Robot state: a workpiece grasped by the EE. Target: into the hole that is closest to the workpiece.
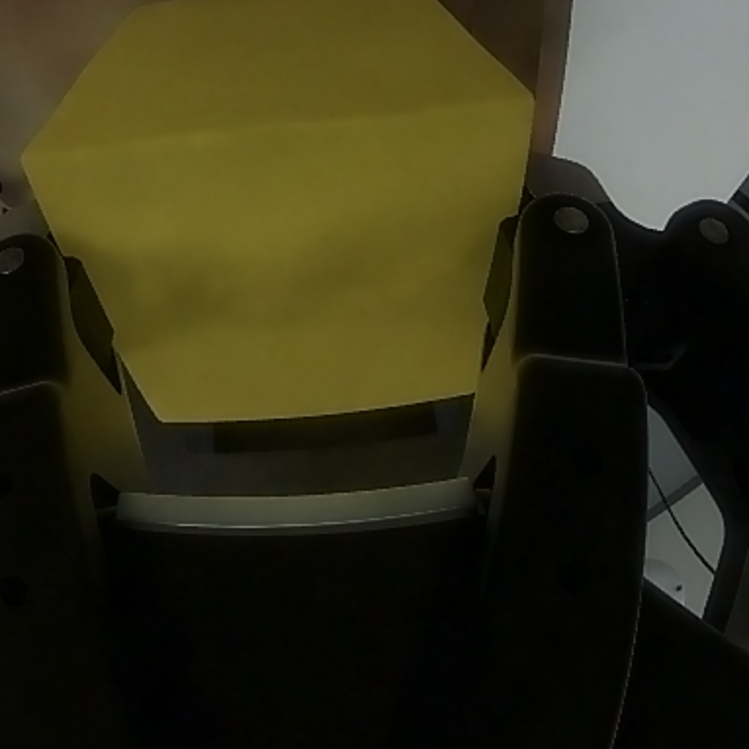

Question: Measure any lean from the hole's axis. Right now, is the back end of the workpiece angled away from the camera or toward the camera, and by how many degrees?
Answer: Away from the camera, 16.4 degrees

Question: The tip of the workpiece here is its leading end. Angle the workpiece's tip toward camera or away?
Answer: away

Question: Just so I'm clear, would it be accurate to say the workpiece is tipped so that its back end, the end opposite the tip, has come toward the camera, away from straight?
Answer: No
